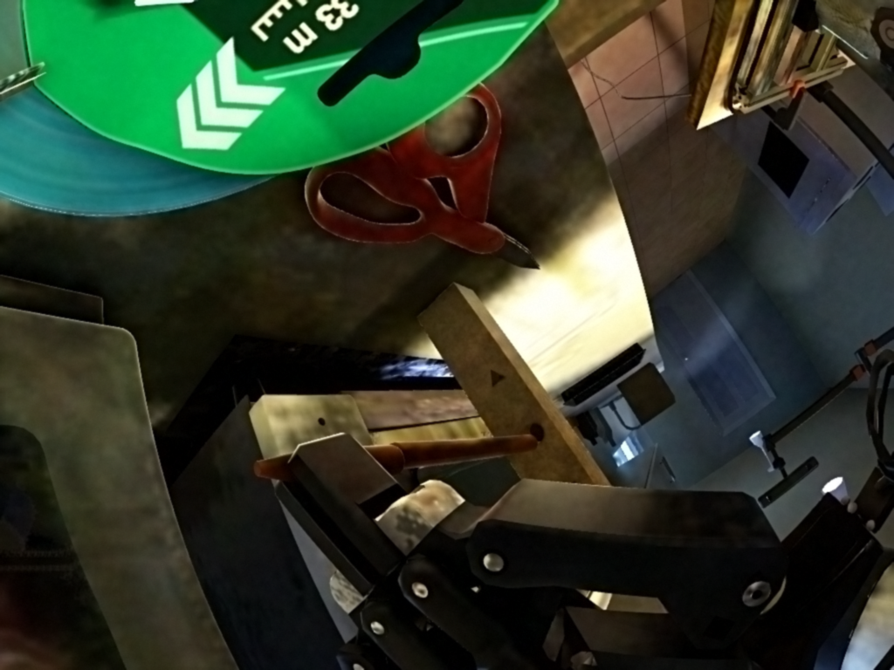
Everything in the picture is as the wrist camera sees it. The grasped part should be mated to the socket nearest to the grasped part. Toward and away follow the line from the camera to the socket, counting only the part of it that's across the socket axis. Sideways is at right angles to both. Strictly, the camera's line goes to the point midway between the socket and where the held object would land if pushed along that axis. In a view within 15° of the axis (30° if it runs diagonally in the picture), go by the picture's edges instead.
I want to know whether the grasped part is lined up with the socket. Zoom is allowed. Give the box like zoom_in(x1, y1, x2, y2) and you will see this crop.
zoom_in(500, 370, 600, 470)
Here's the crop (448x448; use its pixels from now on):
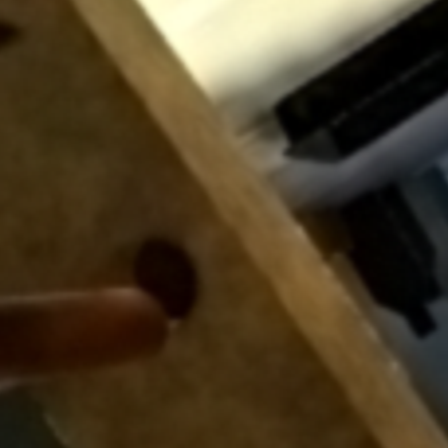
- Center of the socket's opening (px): (151, 282)
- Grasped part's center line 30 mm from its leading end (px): (18, 343)
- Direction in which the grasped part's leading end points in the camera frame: [0.59, 0.17, 0.79]
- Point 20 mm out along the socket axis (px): (94, 302)
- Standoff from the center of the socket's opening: 0.012 m
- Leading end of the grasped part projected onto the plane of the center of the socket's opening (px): (171, 313)

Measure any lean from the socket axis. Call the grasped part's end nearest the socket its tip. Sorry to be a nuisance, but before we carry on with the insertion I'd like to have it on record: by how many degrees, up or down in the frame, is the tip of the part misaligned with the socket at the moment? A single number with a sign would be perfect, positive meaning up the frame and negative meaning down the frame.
-6°

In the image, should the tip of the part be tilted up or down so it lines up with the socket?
up

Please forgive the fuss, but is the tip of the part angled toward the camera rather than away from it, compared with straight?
Yes
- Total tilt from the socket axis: 7°
